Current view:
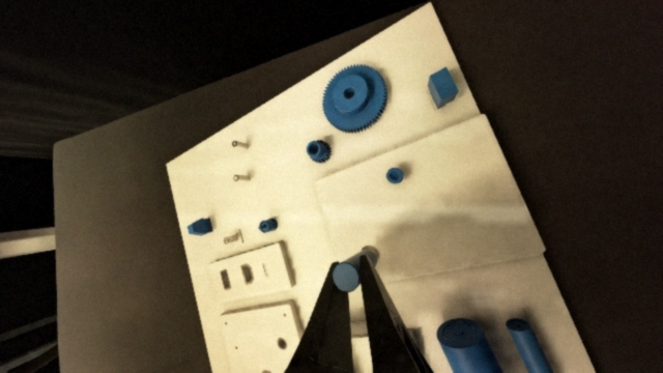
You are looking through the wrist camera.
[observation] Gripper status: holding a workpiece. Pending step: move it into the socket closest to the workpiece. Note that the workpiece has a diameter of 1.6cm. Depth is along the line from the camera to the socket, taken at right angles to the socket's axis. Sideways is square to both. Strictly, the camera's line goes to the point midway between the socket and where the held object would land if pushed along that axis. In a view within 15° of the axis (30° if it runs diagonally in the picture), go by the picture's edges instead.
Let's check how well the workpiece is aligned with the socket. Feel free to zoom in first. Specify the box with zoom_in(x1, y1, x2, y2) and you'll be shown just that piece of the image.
zoom_in(320, 210, 430, 320)
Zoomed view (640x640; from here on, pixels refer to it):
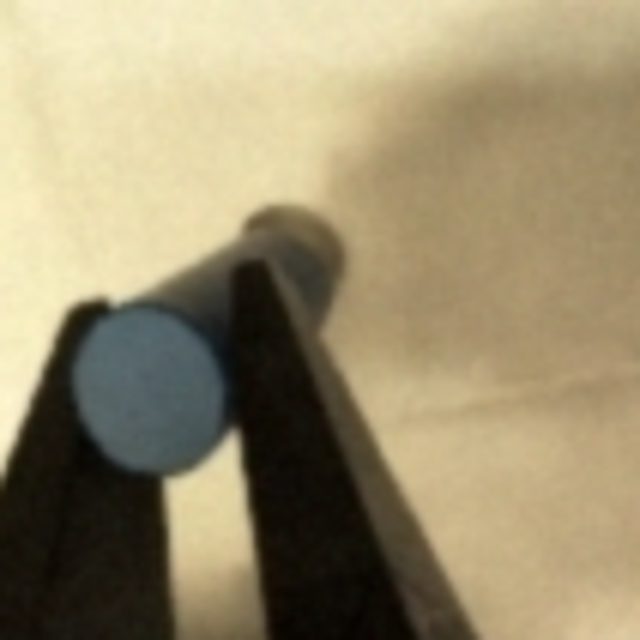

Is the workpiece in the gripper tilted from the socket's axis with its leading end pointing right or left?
right

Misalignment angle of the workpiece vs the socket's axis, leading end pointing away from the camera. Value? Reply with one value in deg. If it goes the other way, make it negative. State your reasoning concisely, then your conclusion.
Leading end at (272, 290)
30 mm back along its center line: (206, 343)
If it were straight, that would be at (221, 382)
The difference has a component of 23.3 px towards the camera
At about 8.4 px/mm, that's 23.3 / 8.4 = 2.8 mm
Its back end leans asin(2.8 / 30) = 5° that way, so its leading end points away from the camera
Answer: 5

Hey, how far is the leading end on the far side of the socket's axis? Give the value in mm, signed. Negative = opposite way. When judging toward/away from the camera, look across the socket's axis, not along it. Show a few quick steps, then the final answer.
Leading end at (272, 290), socket at (290, 259)
Gap along the axis ≈ 21.9 mm
Pushed straight in, it lands at (300, 241)
Its miss has a component of 20.8 px towards the camera
Scale that way ≈ 6.23 px/mm
Offset = 20.8 / 6.23 = 3.3 mm
Answer: -3.3
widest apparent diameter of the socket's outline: 116 px
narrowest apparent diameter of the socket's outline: 103 px
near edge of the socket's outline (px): (315, 212)
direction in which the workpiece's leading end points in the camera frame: [0.41, 0.14, 0.90]
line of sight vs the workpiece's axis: 18°
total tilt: 8°
